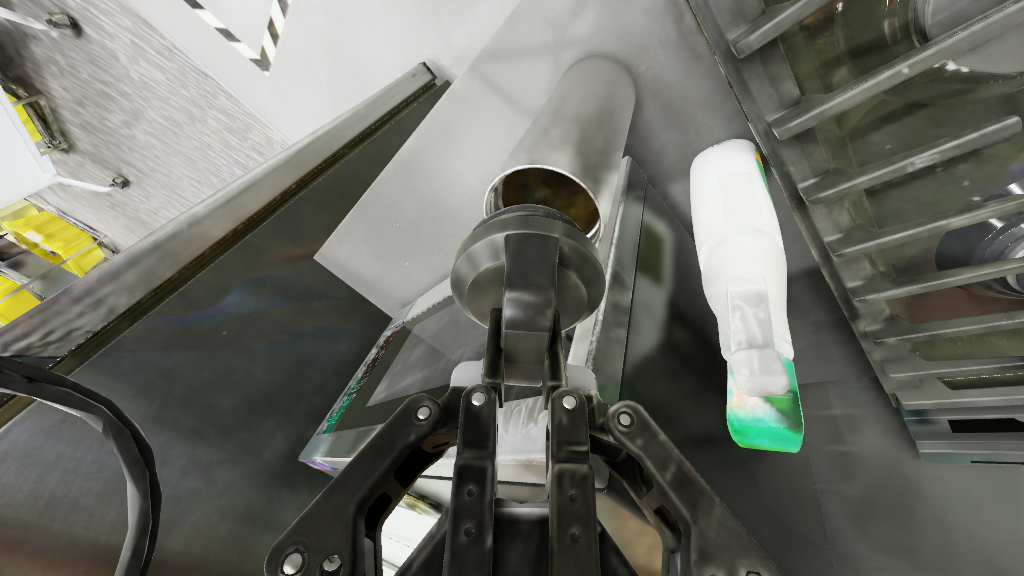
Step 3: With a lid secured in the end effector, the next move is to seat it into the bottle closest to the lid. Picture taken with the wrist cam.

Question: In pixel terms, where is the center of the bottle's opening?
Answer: (540, 222)

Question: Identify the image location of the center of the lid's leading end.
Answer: (528, 251)

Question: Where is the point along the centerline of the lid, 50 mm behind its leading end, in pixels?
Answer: (525, 326)

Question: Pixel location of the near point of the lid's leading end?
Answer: (547, 205)

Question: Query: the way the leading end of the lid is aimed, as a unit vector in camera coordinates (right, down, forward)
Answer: [0.06, -0.74, 0.67]

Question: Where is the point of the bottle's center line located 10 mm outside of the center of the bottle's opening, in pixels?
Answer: (536, 232)

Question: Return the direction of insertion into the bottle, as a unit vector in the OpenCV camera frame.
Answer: [0.31, -0.71, 0.63]

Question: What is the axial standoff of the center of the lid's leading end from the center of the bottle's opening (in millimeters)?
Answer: 28 mm

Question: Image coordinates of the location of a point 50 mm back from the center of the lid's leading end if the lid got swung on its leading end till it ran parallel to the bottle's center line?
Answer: (497, 322)

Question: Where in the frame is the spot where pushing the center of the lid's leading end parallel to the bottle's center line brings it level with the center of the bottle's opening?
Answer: (541, 221)

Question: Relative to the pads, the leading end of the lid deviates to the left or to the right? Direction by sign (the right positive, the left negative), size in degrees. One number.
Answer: 1

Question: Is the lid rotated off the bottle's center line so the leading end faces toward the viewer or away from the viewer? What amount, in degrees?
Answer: Away, 4°

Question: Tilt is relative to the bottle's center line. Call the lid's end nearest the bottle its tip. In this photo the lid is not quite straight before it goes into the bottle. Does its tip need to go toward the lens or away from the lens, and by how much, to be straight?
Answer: Toward the lens, 4°

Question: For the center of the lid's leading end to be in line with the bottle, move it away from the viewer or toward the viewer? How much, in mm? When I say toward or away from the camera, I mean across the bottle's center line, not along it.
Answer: Away, 1 mm
